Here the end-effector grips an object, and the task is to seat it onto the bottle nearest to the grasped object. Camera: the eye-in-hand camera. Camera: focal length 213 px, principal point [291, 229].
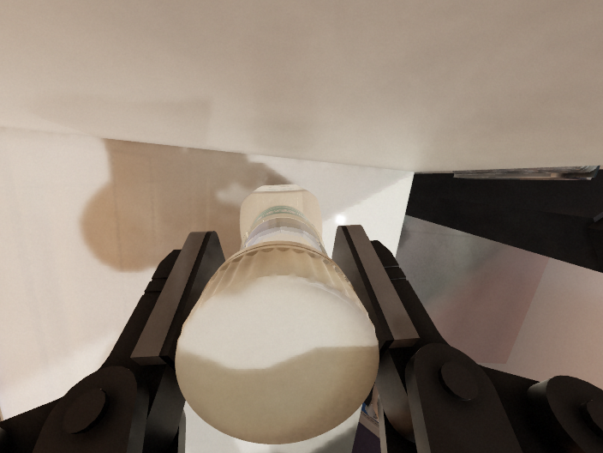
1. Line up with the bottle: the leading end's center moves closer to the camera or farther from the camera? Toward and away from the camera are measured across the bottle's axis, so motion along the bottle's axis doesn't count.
farther

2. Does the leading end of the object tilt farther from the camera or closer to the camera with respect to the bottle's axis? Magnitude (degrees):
0.8 degrees farther

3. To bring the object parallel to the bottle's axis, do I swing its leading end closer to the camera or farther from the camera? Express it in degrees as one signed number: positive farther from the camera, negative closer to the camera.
-0.8

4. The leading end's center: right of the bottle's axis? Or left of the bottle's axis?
left

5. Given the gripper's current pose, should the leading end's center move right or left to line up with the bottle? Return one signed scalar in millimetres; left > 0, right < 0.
-2

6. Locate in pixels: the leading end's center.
[280, 311]

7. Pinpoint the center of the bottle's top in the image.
[284, 271]

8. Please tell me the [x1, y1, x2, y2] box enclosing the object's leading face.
[205, 240, 353, 371]

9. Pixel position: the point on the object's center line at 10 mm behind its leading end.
[280, 336]

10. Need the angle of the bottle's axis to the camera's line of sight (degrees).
25.0

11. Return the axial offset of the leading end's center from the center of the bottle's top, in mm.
29

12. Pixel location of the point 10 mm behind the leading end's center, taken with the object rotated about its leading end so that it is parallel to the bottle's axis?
[280, 337]
